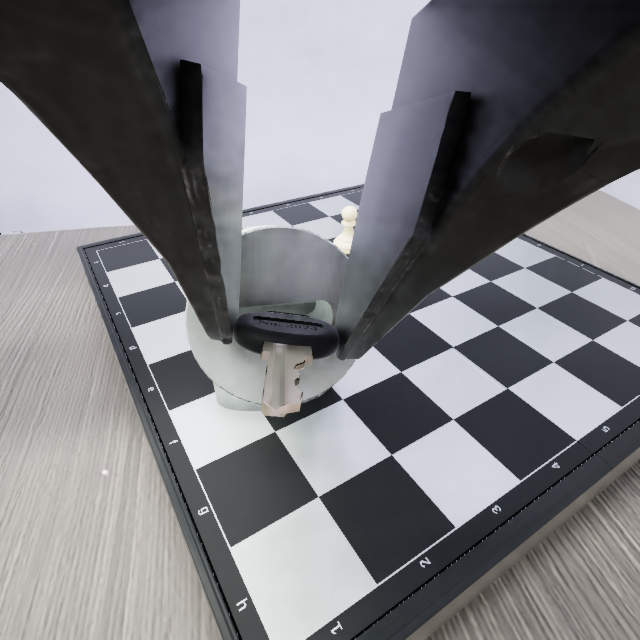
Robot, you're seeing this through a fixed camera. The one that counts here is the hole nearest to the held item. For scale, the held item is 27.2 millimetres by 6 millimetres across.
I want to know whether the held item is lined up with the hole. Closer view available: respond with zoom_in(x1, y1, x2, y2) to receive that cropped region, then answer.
zoom_in(140, 250, 420, 530)
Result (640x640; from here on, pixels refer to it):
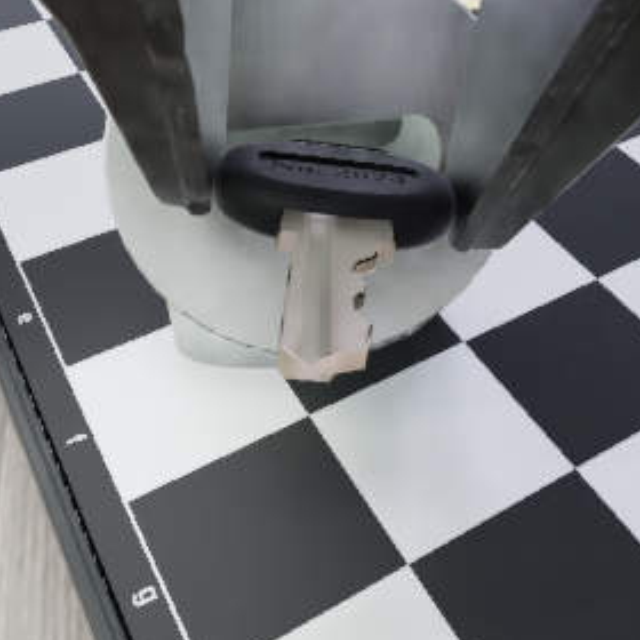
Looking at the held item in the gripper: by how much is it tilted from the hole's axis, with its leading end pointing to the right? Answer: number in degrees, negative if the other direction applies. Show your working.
Leading end at (336, 165)
50 mm back along its center line: (333, 298)
If it were straight, that would be at (416, 303)
The difference has a component of 82.2 px to the left
At about 12.77 px/mm, that's 82.2 / 12.77 = 6.4 mm
Its back end leans asin(6.4 / 50) = 7° that way, so its leading end points to the right
Answer: 7
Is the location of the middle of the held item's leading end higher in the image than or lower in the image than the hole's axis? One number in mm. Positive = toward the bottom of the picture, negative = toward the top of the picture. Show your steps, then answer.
Leading end at (336, 165), hole at (322, 160)
Gap along the axis ≈ 1.7 mm
Pushed straight in, it lands at (334, 162)
Its miss has a component of 3.0 px toward the bottom of the picture
Scale that way ≈ 7.65 px/mm
Offset = 3.0 / 7.65 = 0.4 mm
Answer: 0.4
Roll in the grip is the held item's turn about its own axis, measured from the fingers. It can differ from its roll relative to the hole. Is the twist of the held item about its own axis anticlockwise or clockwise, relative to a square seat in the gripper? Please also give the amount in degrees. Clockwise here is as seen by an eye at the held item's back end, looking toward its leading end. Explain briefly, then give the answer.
Across its leading end, its midline runs from (269, 157) to (401, 173)
Square in the fingers, that would run from (269, 158) to (401, 172)
So it's rolled about 1° clockwise
Answer: 1 degree clockwise
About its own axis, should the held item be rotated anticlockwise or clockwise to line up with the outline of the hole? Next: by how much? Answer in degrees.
11 degrees anticlockwise
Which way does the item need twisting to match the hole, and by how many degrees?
Counterclockwise, 11°
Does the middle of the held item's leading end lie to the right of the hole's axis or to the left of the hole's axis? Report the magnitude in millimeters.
1.6 mm right
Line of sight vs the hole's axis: 14 degrees
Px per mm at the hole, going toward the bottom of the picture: 7.7
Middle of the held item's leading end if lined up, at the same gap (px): (323, 162)
